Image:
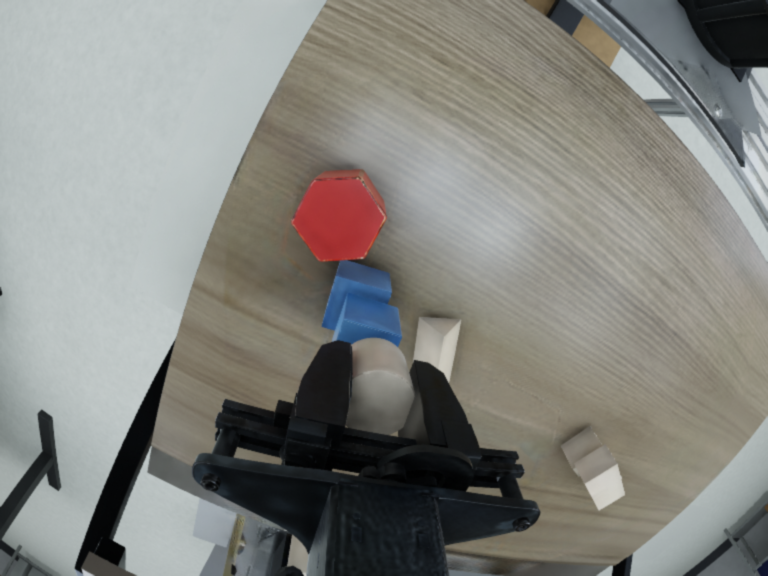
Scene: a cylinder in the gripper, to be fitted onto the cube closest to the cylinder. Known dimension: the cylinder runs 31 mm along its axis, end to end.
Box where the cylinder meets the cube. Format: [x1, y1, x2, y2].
[300, 290, 450, 440]
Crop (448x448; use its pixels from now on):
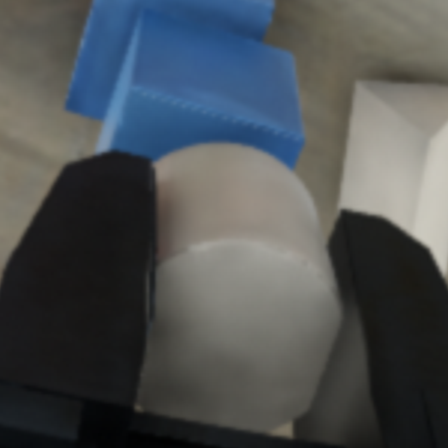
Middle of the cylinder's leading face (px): (217, 232)
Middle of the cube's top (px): (189, 191)
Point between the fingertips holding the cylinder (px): (225, 255)
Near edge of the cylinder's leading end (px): (218, 140)
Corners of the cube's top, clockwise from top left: (129, 84), (308, 137), (244, 287), (77, 241)
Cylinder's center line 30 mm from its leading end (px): (229, 343)
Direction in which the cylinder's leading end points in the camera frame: [-0.08, -0.26, 0.96]
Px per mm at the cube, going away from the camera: 5.6
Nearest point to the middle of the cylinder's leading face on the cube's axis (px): (188, 221)
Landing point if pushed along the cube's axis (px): (217, 202)
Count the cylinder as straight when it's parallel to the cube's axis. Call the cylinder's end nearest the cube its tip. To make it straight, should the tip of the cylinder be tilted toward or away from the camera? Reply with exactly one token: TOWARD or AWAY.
TOWARD
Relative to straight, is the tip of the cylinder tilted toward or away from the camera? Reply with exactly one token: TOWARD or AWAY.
AWAY
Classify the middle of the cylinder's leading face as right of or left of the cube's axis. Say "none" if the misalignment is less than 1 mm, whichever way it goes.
Right
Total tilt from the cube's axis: 8°
